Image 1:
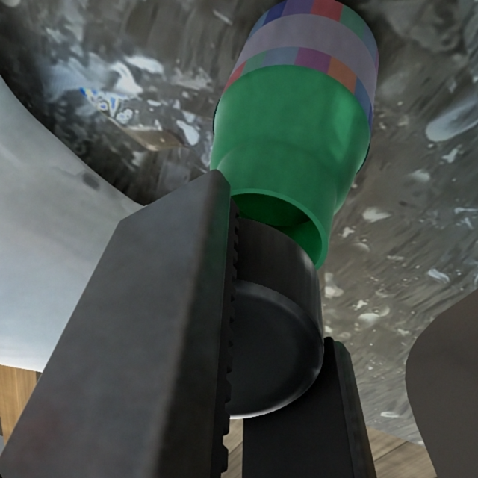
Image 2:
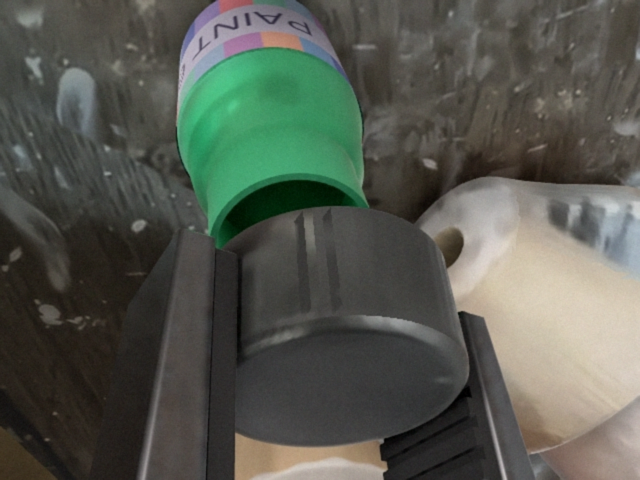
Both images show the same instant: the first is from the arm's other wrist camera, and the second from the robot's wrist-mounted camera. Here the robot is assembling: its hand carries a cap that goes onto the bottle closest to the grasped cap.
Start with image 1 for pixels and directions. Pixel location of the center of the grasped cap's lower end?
(227, 290)

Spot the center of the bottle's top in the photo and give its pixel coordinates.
(260, 240)

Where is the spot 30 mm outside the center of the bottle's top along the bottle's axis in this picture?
(227, 361)

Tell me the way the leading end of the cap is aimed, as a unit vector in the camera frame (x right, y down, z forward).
[0.05, -0.59, 0.80]

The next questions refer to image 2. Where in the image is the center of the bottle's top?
(293, 245)

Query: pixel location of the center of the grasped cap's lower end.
(325, 288)

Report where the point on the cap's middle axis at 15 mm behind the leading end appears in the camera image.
(334, 380)

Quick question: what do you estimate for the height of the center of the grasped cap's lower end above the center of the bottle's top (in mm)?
14 mm

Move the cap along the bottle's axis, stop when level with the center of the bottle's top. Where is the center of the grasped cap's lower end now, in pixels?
(311, 231)

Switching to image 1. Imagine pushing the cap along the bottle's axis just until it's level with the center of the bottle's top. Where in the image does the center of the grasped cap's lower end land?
(243, 240)

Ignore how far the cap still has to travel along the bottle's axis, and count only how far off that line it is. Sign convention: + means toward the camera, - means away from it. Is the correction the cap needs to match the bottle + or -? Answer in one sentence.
The correction is +.

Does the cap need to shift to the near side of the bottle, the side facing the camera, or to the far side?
near

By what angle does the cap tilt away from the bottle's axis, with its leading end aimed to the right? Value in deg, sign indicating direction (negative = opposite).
-7.7

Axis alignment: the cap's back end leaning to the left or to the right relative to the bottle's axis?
Right

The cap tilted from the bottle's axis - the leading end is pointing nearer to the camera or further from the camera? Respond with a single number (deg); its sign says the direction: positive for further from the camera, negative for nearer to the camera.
10.4

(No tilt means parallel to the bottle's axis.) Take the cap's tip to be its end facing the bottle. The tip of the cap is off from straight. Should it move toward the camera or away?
toward
